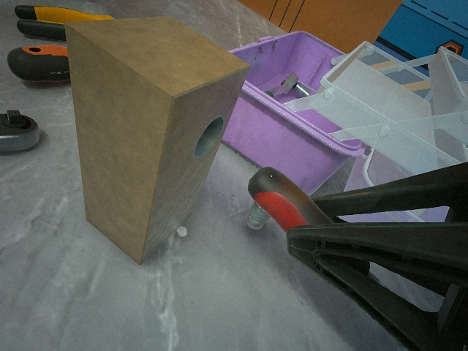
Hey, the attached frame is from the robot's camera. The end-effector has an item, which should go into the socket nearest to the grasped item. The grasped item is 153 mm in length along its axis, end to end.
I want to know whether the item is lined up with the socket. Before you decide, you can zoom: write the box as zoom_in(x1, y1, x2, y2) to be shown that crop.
zoom_in(180, 10, 430, 260)
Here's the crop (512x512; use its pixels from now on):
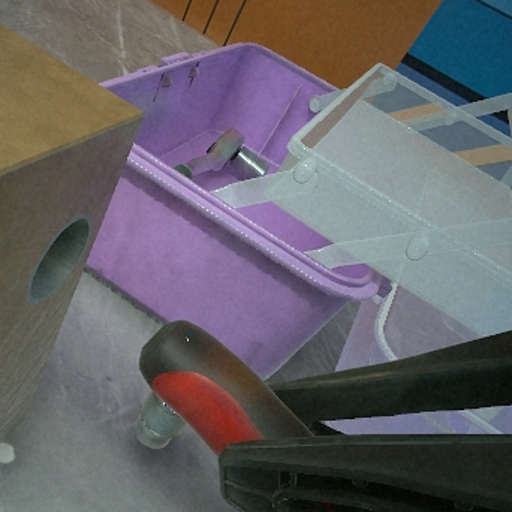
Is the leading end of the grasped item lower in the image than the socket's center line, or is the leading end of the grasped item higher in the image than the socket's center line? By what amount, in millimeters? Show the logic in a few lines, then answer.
Leading end at [153, 334], socket at [61, 260]
Gap along the axis ≈ 28.9 mm
Pushed straight in, it lands at [58, 267]
Its miss has a component of 7.9 px down in the image
Scale that way ≈ 4.08 px/mm
Offset = 7.9 / 4.08 = 1.9 mm
Final answer: Lower, 1.9 mm
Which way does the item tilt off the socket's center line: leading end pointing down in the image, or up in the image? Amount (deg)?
Up, 10°
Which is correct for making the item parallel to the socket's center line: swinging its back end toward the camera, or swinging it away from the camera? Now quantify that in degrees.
Toward, 7°
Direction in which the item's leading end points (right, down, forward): [-0.71, -0.70, 0.04]
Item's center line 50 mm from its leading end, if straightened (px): [337, 463]
